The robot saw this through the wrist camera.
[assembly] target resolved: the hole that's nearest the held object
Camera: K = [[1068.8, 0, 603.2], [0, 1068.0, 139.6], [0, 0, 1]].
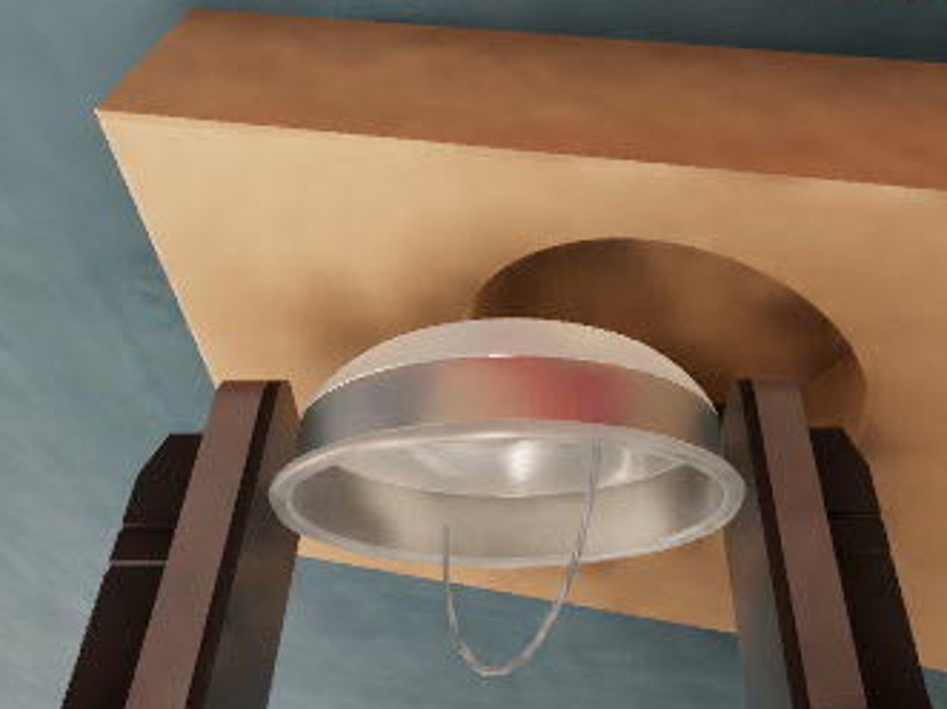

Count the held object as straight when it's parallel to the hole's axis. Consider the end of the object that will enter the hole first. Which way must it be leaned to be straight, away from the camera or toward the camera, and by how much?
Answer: Away from the camera, 14.5°

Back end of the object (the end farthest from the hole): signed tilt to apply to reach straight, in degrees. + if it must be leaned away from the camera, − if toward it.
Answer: -14.5°

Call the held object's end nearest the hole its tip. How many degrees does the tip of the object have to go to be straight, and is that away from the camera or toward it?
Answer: 14.5°, away from the camera

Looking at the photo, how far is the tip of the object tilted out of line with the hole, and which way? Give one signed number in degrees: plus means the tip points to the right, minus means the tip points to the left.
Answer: -15.8°

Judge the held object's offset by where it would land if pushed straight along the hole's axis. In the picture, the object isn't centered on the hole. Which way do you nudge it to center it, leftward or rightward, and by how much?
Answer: Rightward, 17.1 mm

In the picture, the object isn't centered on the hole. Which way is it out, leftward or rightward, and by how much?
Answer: Leftward, 17.1 mm

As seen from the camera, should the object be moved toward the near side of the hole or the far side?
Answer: far

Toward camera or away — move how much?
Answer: 5.8 mm away from the camera.
